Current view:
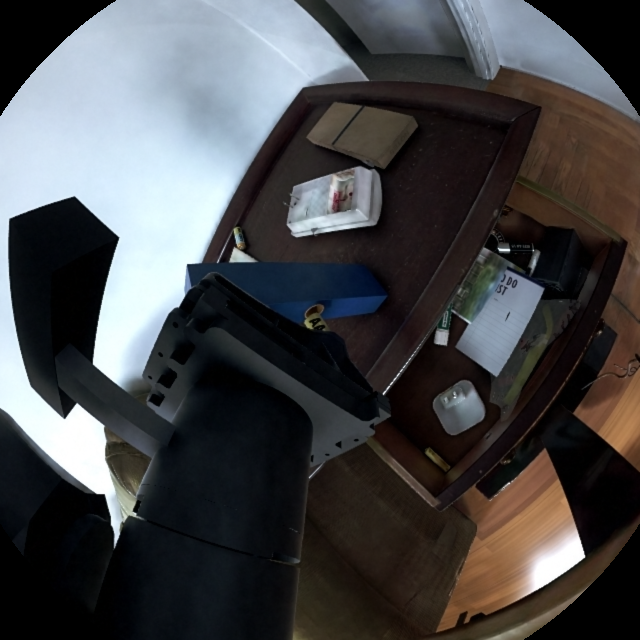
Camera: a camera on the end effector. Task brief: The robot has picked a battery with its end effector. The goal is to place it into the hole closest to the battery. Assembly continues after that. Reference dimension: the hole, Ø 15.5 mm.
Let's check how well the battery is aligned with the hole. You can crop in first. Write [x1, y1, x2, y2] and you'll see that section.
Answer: [240, 280, 340, 380]
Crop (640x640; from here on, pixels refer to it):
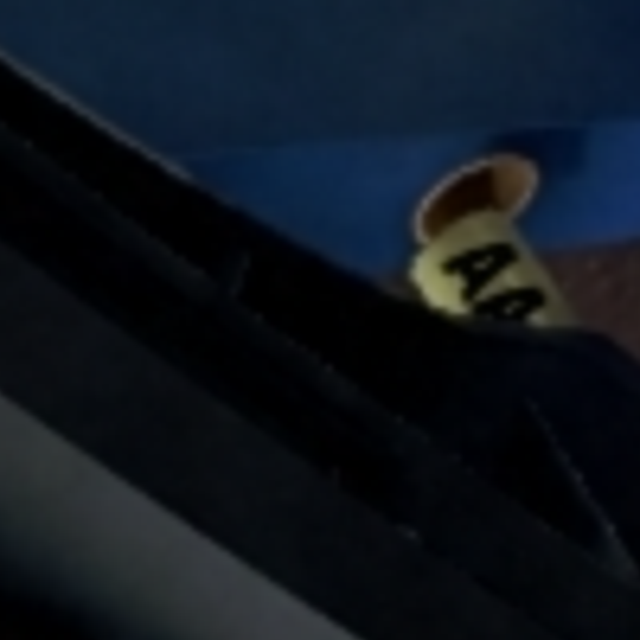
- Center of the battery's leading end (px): (457,242)
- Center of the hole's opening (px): (475,202)
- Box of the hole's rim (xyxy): [420, 161, 530, 241]
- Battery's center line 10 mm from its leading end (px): (500,307)
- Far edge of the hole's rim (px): (490,227)
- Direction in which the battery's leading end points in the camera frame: [-0.52, -0.78, 0.33]
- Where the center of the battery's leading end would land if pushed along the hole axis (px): (437,207)
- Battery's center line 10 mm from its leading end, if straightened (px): (494,305)

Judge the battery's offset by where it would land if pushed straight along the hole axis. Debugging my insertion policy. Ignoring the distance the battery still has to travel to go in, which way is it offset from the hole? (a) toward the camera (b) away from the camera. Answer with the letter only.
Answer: a

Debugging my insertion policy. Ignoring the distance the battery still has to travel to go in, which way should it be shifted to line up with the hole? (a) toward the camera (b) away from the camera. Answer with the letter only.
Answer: b

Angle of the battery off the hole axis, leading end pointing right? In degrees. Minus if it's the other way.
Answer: -3

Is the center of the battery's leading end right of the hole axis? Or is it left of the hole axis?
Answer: Left

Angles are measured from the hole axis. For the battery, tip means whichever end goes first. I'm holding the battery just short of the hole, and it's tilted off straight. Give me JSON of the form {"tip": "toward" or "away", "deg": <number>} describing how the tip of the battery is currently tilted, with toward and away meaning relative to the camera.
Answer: {"tip": "toward", "deg": 8}

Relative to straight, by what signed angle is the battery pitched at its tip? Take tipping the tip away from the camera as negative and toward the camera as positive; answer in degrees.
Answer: +8°
